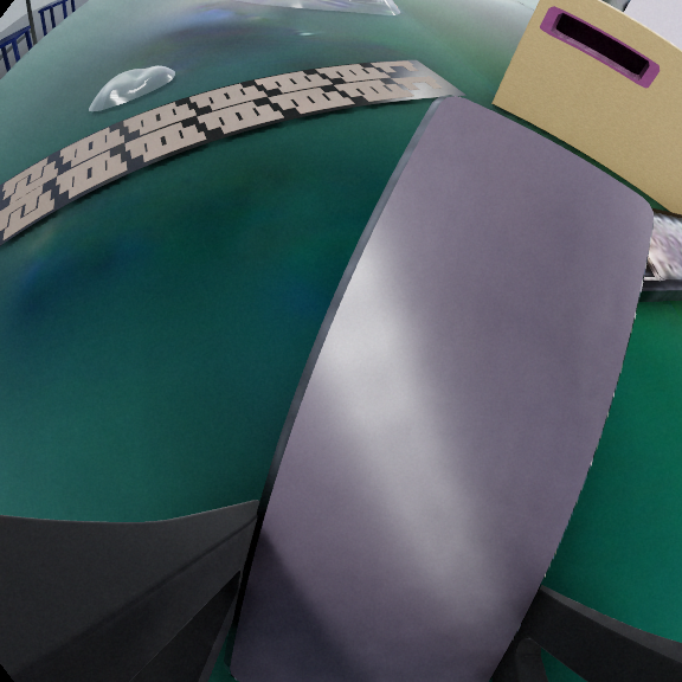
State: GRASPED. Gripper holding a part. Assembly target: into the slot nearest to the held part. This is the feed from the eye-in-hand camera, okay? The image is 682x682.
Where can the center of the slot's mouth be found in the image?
[600, 45]

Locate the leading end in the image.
[550, 154]

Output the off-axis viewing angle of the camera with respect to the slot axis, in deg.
7.4

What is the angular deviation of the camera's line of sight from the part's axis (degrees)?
50.2

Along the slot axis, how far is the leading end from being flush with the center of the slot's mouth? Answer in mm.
Unclear from nearly end-on: roughly 146 to 169 mm. A side view would help.

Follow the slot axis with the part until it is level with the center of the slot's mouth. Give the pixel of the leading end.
[596, 57]

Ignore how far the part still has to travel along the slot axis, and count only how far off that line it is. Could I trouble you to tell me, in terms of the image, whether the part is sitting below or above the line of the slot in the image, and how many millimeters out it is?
Below, 7 mm

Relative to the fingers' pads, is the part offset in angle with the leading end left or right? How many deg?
0.1° left

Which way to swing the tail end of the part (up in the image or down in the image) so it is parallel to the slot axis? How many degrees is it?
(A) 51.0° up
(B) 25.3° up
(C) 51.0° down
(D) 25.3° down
B

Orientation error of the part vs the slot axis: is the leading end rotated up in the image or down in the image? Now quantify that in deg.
25.3° up

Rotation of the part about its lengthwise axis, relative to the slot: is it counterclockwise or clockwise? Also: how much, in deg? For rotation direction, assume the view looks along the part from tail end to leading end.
5.5° clockwise

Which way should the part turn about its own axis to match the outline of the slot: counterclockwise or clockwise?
counterclockwise
